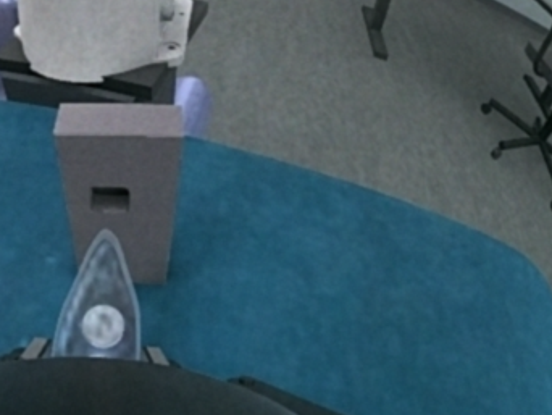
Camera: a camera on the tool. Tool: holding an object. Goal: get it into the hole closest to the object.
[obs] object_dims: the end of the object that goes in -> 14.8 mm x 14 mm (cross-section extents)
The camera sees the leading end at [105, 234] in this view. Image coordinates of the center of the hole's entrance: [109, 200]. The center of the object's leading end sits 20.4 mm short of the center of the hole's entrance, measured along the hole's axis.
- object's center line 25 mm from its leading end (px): [101, 285]
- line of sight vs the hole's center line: 49.9 degrees
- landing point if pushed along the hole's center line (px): [109, 199]
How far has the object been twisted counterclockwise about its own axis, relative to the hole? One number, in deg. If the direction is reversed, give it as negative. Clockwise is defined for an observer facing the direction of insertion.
-5.9
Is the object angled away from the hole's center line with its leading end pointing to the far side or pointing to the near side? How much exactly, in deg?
5.0 degrees to the near side
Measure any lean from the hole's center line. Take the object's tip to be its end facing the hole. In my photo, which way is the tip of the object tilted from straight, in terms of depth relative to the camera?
Toward the camera
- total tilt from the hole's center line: 5.0 degrees
